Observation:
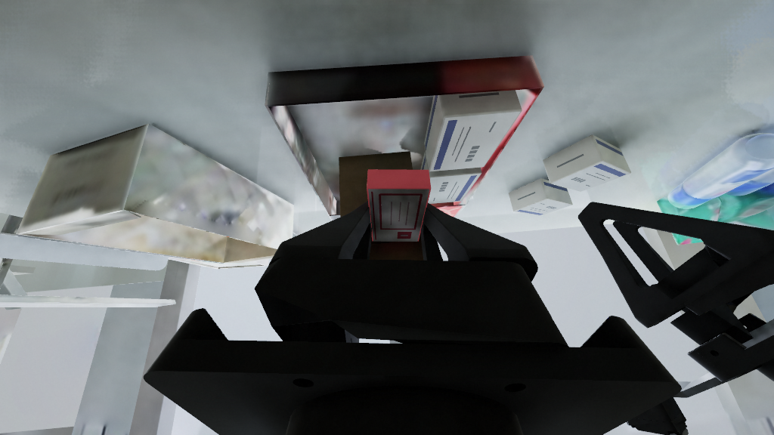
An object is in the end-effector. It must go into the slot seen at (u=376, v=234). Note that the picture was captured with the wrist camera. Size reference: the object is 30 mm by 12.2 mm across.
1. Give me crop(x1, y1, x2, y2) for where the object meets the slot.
crop(310, 150, 450, 290)
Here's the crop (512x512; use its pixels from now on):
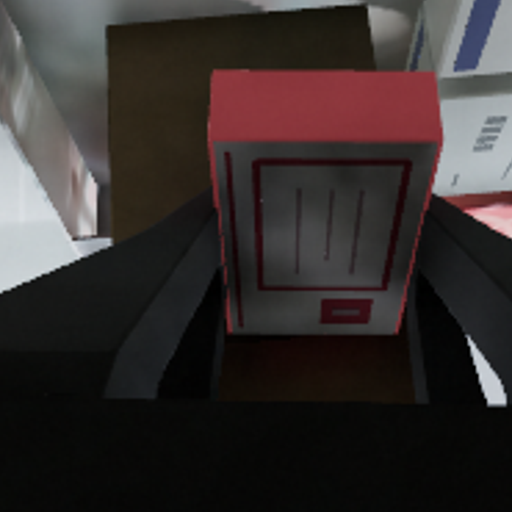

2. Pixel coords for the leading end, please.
(312, 304)

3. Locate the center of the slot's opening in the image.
(245, 308)

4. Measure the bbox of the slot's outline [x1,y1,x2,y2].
[160, 268, 331, 350]

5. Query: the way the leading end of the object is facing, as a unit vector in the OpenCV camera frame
[0.00, 0.55, 0.84]

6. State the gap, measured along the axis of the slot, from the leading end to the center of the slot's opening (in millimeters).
4.4

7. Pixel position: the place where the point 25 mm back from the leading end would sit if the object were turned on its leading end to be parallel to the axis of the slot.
(314, 261)

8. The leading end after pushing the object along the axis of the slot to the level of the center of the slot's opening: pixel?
(312, 310)

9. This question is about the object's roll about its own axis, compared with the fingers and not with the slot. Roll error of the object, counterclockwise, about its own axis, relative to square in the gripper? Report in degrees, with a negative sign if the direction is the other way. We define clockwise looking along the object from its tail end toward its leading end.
1

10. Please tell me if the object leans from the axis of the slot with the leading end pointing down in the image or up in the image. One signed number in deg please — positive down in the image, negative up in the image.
14

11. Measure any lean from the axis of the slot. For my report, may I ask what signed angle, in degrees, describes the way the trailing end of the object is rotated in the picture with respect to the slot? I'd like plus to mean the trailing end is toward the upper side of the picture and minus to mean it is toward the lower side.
+14°

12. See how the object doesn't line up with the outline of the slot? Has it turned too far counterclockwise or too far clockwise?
clockwise

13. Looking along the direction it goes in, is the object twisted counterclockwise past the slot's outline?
No.

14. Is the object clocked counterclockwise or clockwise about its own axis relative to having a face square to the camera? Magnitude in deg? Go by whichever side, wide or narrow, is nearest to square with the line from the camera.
4° counterclockwise

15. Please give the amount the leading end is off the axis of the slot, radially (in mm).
12.4
